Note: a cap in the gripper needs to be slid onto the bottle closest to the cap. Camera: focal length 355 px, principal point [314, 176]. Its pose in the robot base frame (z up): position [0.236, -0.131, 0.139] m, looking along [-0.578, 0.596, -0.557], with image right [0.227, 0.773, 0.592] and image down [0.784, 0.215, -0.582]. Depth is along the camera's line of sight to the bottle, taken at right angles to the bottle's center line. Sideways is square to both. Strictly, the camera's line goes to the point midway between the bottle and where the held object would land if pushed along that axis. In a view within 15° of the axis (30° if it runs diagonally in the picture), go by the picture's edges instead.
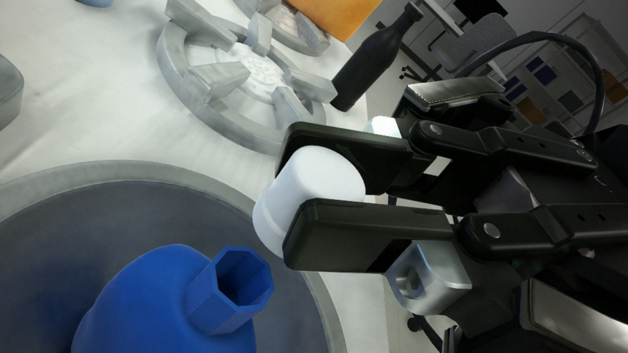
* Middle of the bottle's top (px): [243, 276]
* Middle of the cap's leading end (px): [293, 225]
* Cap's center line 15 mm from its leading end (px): [316, 193]
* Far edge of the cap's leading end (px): [314, 206]
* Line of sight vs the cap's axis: 44 deg
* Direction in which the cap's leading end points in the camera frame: [-0.45, 0.66, 0.60]
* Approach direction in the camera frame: [-0.59, 0.58, 0.56]
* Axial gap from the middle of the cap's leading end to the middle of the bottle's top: 13.1 mm
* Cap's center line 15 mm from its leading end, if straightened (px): [324, 197]
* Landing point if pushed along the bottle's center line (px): [269, 246]

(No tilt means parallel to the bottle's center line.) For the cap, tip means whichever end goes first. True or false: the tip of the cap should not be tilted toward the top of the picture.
False

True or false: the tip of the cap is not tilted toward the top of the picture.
True

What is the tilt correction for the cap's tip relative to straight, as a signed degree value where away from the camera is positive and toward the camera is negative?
-5°

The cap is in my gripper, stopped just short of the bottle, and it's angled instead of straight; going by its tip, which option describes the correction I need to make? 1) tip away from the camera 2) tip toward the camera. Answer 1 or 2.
2

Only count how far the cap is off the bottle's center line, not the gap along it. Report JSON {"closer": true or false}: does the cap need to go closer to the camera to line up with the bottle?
{"closer": true}

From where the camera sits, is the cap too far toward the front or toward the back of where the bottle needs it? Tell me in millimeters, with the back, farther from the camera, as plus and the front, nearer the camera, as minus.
+14.7 mm

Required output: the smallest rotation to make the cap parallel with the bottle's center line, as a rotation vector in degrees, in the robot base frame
[-9, 4, 0]

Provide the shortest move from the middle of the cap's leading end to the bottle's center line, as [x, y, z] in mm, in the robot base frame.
[10.4, -10.5, 0.0]

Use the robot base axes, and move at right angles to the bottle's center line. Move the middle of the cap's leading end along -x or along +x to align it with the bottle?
+x
